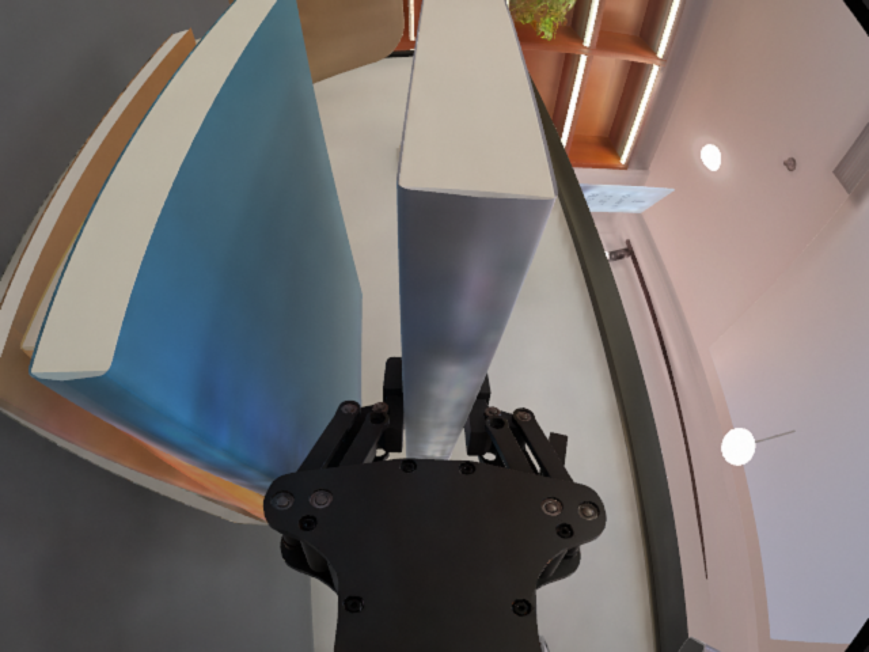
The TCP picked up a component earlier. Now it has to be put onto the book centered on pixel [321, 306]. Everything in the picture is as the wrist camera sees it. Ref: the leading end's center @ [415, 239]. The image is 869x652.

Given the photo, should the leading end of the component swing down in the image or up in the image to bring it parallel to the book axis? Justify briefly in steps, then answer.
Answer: Leading end at [415, 239]
20 mm back along its center line: [460, 241]
If it were straight, that would be at [460, 236]
The difference has a component of 5.0 px down in the image
At about 2.22 px/mm, that's 5.0 / 2.22 = 2.3 mm
Its back end leans asin(2.3 / 20) = 7° that way, so its leading end points up in the image
=> down

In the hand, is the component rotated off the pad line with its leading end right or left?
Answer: left

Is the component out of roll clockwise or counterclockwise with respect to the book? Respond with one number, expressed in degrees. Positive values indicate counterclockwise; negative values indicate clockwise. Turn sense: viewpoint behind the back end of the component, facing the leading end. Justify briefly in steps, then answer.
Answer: Across its leading end, its midline runs from [404, 428] to [423, 127]
Matched to the book, that would run from [404, 426] to [423, 129]
So it's rolled about 1° counterclockwise
=> +1

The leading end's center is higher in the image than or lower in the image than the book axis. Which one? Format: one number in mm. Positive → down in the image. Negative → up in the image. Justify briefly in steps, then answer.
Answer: Leading end at [415, 239], book at [321, 306]
Gap along the axis ≈ 43.2 mm
Pushed straight on, it lands at [320, 246]
Its miss has a component of 59.3 px up in the image
Scale that way ≈ 2.24 px/mm
Offset = 59.3 / 2.24 = 26.5 mm
=> -26.5

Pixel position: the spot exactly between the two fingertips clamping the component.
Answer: [435, 380]

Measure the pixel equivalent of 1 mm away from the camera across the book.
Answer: 0.5

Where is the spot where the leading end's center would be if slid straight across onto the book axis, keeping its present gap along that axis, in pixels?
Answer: [419, 299]

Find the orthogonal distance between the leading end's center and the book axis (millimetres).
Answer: 27.2 mm
